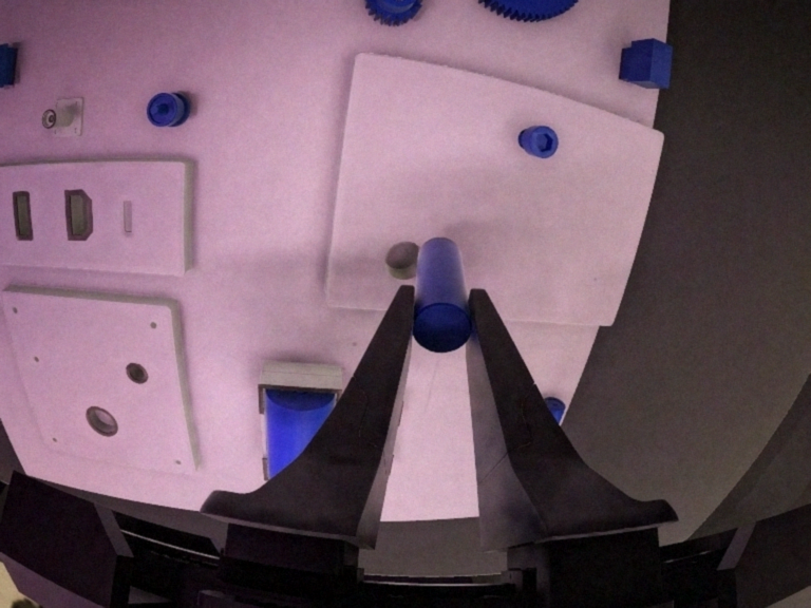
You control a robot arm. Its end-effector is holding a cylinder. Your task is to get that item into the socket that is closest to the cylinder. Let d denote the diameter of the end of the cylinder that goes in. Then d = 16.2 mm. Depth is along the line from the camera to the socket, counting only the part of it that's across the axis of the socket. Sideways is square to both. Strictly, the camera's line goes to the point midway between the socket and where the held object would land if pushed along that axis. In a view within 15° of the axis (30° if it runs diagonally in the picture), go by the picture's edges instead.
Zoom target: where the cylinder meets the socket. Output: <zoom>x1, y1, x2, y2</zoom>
<zoom>360, 170, 550, 360</zoom>
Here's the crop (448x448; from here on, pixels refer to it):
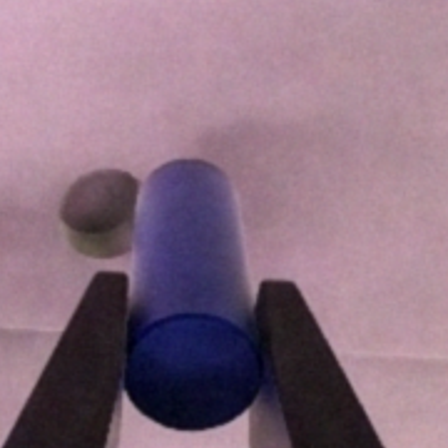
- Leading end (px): (188, 205)
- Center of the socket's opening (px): (106, 214)
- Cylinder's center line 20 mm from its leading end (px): (188, 260)
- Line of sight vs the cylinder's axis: 22.6 deg
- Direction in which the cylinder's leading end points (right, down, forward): [0.07, -0.49, 0.87]
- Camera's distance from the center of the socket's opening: 17.6 cm
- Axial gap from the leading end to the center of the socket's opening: 20.0 mm
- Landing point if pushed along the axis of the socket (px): (162, 170)
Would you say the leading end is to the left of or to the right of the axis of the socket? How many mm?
12.5 mm right
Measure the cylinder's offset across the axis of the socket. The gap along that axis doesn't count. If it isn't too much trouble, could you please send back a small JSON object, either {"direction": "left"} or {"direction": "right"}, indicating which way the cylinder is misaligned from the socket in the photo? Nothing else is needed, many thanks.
{"direction": "right"}
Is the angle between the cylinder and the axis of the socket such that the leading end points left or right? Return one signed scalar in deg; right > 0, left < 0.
+13.4
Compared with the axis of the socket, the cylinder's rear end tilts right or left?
Left
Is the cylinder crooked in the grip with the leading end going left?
No
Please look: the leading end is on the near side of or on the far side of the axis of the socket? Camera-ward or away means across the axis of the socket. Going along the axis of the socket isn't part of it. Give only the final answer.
Near side
